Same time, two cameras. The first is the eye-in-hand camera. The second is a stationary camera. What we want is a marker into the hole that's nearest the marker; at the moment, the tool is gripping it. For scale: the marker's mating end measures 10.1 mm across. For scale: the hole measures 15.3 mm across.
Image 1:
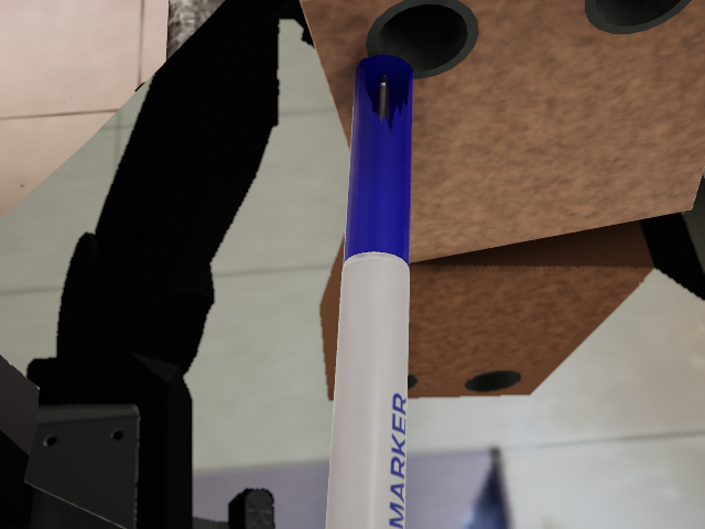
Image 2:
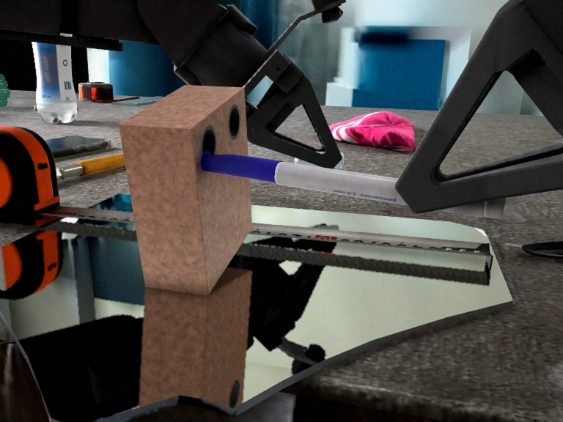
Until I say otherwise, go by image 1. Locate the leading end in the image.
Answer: (384, 73)

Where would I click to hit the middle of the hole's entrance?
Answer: (422, 39)

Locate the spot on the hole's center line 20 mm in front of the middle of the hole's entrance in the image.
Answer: (441, 132)

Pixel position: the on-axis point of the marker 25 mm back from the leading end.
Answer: (379, 193)

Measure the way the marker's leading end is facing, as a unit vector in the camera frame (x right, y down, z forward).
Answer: [0.05, -0.88, 0.47]

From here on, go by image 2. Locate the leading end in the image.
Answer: (206, 160)

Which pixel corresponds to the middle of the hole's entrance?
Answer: (209, 145)

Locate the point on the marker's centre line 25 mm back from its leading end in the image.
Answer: (253, 167)

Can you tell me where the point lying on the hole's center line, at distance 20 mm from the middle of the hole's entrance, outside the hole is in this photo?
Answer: (248, 147)

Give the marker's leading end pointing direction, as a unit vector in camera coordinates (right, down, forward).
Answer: [-0.91, -0.16, 0.37]

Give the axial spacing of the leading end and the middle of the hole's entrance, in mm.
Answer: 1

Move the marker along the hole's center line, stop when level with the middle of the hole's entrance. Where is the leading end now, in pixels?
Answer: (204, 160)

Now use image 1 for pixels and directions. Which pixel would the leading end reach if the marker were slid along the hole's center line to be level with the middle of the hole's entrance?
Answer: (383, 69)

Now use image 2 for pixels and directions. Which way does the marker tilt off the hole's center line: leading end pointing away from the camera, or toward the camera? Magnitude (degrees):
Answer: 8° away

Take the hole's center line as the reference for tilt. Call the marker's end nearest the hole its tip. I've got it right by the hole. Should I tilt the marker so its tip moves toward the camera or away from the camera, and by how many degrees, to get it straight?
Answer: Tip toward the camera, 8°

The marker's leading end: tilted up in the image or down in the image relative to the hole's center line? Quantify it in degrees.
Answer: 4° up

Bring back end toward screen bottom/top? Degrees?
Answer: Toward screen top, 4°

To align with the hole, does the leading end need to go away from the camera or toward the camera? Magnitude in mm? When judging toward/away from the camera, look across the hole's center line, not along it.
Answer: 5 mm away
